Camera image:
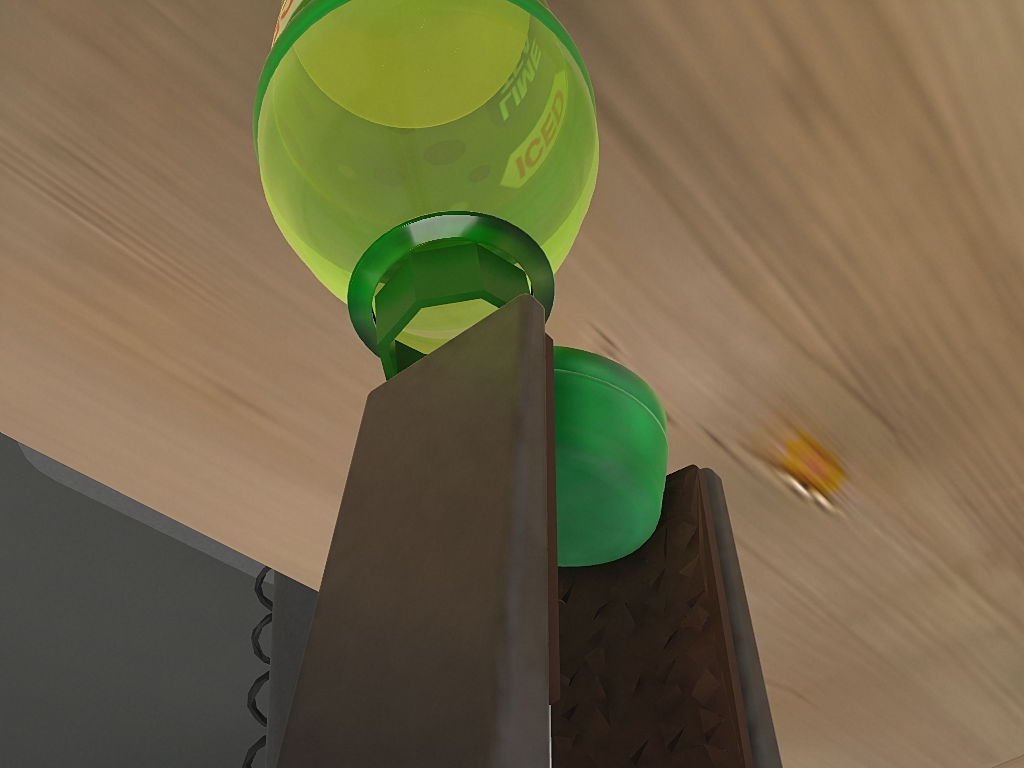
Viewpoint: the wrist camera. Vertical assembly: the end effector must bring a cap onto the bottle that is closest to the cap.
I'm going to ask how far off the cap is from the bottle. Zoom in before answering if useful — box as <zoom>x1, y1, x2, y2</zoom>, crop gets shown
<zoom>240, 100, 860, 720</zoom>
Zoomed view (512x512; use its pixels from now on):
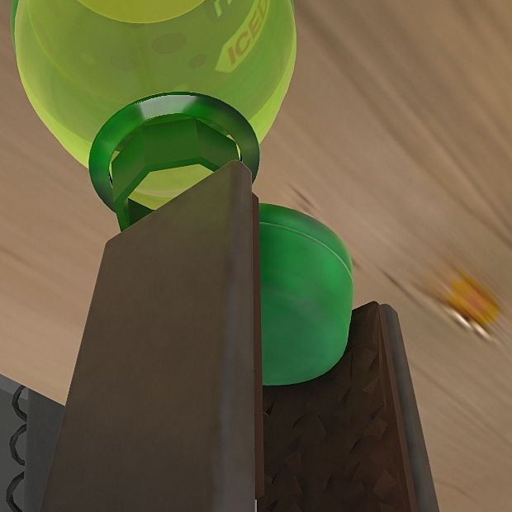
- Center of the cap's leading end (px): x=263, y=262
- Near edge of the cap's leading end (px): x=252, y=202
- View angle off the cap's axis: 53°

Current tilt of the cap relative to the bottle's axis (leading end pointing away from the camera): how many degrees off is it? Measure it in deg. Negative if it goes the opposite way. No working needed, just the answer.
-5

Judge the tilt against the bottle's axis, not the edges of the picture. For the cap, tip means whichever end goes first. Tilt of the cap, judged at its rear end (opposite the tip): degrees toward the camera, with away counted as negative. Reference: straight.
-5°

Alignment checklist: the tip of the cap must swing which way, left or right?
left

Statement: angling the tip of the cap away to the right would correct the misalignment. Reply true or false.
false
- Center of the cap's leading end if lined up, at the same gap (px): x=191, y=271
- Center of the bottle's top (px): x=183, y=212
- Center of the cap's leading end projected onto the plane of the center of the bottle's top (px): x=249, y=204
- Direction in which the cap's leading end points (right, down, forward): [0.17, -0.76, 0.63]
